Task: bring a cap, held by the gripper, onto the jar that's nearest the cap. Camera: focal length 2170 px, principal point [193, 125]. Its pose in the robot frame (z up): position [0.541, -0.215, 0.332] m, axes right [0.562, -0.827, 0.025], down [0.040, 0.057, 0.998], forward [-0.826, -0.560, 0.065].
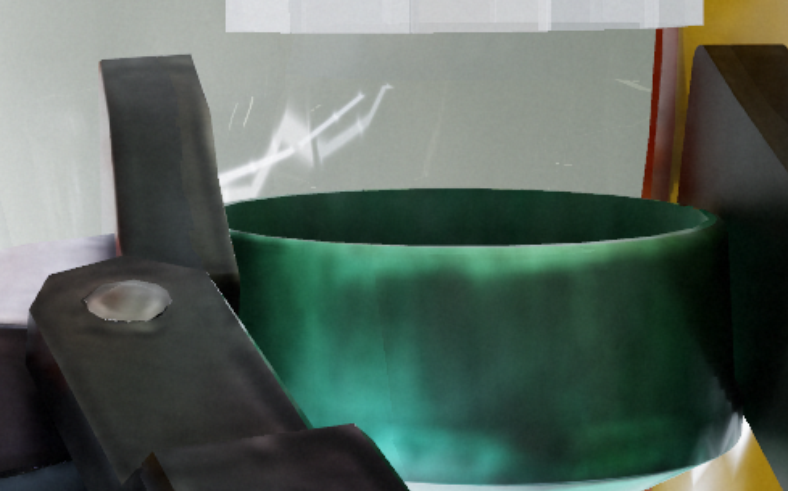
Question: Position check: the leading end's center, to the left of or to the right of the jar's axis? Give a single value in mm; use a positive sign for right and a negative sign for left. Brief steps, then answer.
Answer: Leading end at [453, 214], jar at [456, 29]
Gap along the axis ≈ 13.9 mm
Pushed straight on, it lands at [450, 29]
Its miss has a component of 6.6 px left
Scale that way ≈ 13.36 px/mm
Offset = 6.6 / 13.36 = 0.5 mm
=> -0.5
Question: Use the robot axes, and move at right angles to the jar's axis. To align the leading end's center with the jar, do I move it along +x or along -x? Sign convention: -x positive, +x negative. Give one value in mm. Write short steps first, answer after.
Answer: Move right ≈ 0.5 mm, along [0.66, -0.75, 0.00]
Move to the far side ≈ 1.5 mm, along [-0.75, -0.66, 0.00]
x: 0.5 × 0.66 + 1.5 × -0.75 = -0.8 mm
=> 0.8
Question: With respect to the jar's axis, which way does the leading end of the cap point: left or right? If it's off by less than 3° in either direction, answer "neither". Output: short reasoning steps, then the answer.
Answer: Leading end at [453, 214]
10 mm back along its center line: [453, 345]
If it were straight, that would be at [455, 345]
The difference has a component of 1.9 px left
At about 13.28 px/mm, that's 1.9 / 13.28 = 0.1 mm
Its tail end leans asin(0.1 / 10) = 1° that way, so its leading end points right
=> neither
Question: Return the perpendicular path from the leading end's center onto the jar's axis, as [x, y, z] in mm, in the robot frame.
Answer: [-0.8, -1.4, 0.0]
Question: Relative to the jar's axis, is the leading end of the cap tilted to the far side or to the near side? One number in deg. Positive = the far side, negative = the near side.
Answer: 0
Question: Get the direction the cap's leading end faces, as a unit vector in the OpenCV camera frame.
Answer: [-0.01, -1.00, -0.07]
